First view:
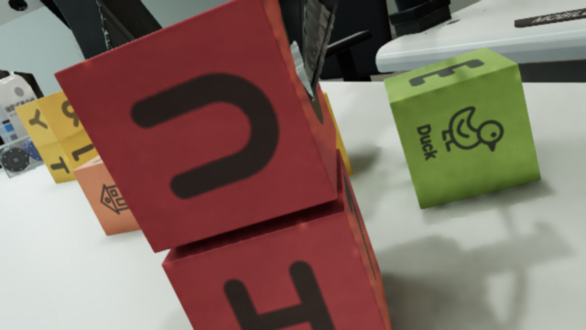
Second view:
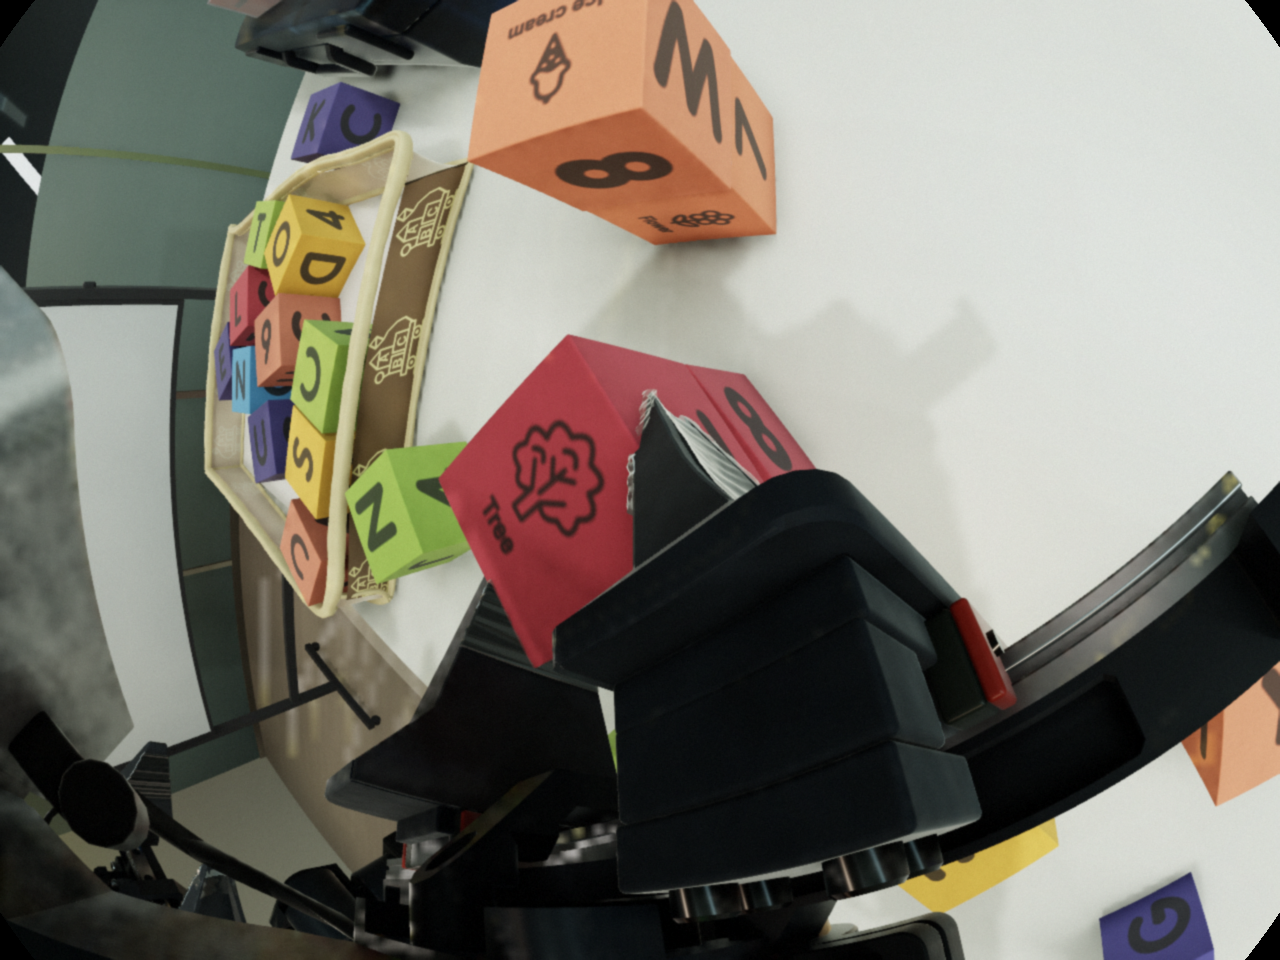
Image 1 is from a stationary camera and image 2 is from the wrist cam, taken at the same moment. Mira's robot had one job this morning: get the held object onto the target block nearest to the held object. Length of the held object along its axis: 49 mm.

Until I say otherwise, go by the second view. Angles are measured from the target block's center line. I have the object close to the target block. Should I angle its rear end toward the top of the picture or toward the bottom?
Bottom

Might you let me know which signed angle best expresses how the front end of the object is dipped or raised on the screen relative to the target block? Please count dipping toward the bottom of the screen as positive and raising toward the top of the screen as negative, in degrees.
+3.2°

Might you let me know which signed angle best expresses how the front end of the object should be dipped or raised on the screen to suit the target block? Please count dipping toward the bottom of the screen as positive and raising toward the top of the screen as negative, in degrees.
-3.2°

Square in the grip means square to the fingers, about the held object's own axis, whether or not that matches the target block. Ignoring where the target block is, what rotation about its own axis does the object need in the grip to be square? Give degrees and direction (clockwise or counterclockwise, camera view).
1.9° counterclockwise

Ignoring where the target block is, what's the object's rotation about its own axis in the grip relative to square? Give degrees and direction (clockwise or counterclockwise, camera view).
1.9° clockwise

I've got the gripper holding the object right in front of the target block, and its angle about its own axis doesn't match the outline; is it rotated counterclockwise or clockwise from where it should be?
It's rotated 2.4° clockwise from where it should be.

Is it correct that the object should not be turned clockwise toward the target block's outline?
Yes

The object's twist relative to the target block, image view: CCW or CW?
CW
